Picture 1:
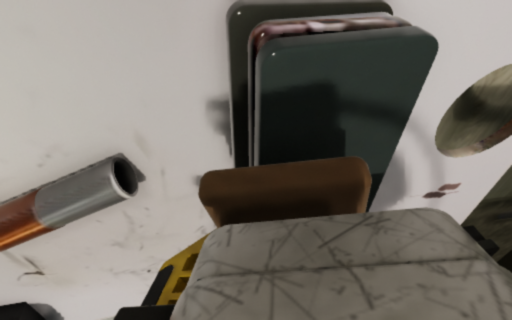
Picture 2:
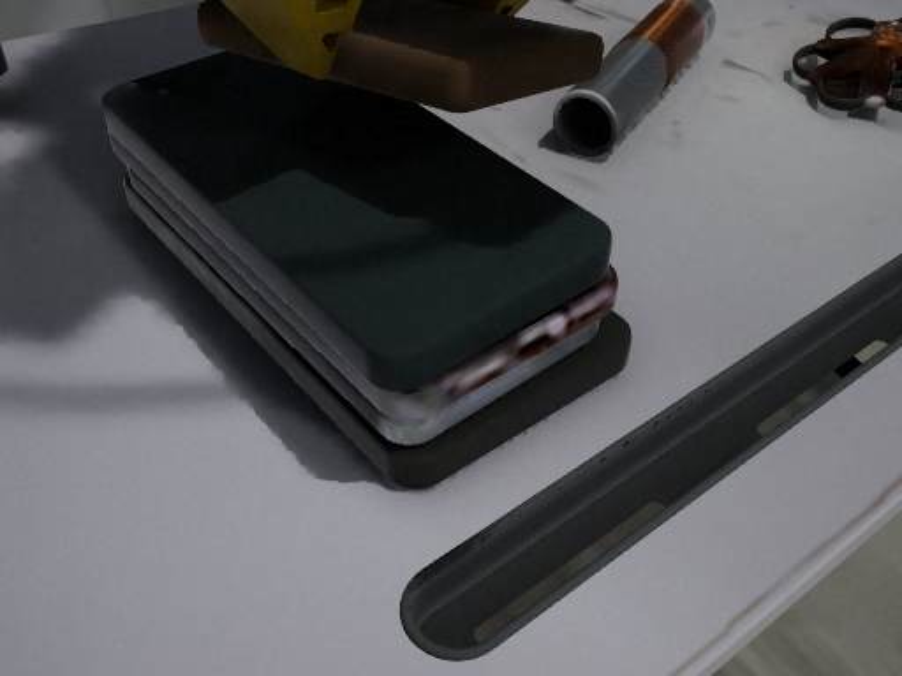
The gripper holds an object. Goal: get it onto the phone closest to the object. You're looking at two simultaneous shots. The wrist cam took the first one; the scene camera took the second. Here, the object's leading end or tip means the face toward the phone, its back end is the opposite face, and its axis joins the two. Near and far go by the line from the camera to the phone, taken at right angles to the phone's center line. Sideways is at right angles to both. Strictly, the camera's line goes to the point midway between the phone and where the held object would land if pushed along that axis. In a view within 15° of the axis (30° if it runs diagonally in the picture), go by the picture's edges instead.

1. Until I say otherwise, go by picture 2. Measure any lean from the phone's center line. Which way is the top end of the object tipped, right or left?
It's tipped right.

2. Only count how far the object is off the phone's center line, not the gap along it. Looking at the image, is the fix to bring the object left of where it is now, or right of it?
The fix is to bring it left.

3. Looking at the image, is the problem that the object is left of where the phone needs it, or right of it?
It's right of it.

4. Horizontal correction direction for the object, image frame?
left

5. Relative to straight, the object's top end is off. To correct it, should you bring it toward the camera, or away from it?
toward

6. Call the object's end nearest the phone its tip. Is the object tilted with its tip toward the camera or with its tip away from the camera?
It's tilted 13° with its tip toward the camera.

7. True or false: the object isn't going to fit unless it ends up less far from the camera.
True
